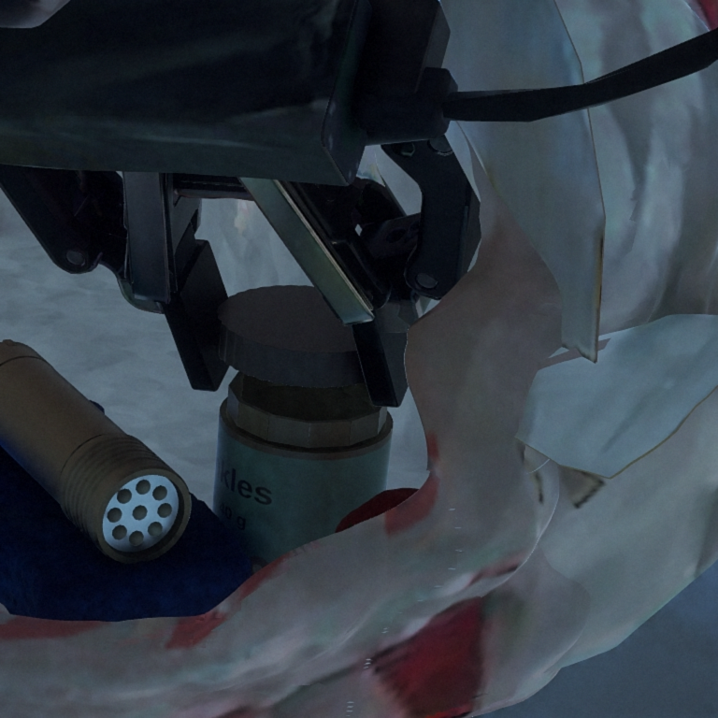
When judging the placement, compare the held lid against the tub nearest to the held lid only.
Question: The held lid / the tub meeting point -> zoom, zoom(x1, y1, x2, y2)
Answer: zoom(130, 210, 480, 560)
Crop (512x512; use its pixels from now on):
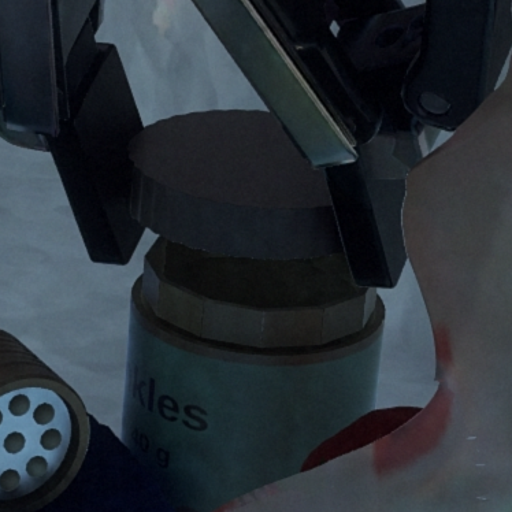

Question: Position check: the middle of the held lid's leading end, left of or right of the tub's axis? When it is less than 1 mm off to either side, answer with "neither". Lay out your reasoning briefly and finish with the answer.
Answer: Bottom at (256, 207), tub at (261, 262)
Gap along the axis ≈ 8.4 mm
Pushed straight on, it lands at (252, 249)
Its miss has a component of 10.6 px left
Scale that way ≈ 5.47 px/mm
Offset = 10.6 / 5.47 = 1.9 mm
Answer: Left

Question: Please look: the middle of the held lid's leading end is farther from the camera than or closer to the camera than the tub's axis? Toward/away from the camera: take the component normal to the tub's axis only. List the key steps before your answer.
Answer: Bottom at (256, 207), tub at (261, 262)
Gap along the axis ≈ 8.4 mm
Pushed straight on, it lands at (252, 249)
Its miss has a component of 12.4 px farther from the camera
Scale that way ≈ 2.14 px/mm
Offset = 12.4 / 2.14 = 5.8 mm
Answer: Farther

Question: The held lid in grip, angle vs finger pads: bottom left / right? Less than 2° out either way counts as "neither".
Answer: Left

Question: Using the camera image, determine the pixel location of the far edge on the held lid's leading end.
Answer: (260, 158)

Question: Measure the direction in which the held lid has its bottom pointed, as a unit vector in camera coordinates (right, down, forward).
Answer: [-0.09, 0.92, 0.38]

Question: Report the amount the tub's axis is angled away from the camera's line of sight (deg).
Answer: 67

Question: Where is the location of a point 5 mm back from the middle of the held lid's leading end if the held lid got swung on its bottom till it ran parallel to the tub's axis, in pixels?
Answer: (258, 181)
